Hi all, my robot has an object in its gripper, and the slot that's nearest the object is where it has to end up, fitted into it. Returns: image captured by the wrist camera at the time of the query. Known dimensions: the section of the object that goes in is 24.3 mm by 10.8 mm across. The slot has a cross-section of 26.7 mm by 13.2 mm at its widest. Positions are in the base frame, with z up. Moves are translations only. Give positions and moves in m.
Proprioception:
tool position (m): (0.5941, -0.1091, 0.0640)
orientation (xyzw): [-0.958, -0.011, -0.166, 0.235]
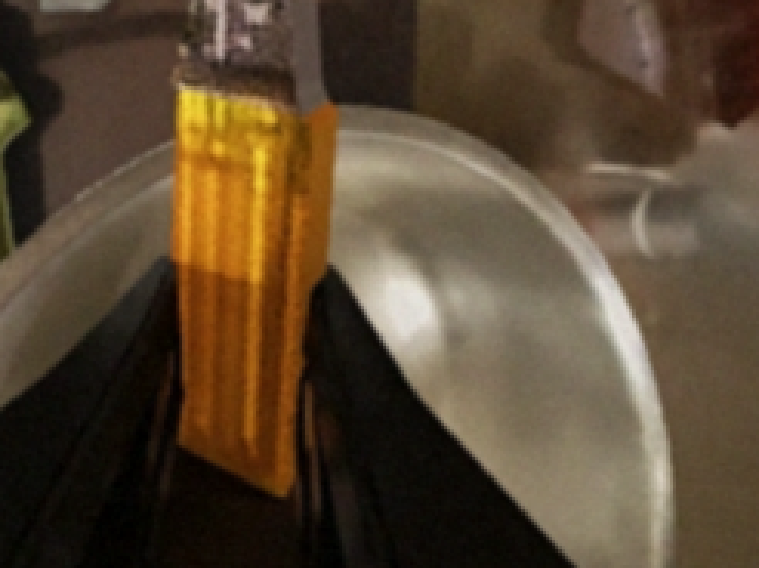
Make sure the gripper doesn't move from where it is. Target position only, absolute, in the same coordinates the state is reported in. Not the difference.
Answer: (0.5941, -0.1091, 0.0640)
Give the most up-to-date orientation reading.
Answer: [-0.958, -0.011, -0.166, 0.235]
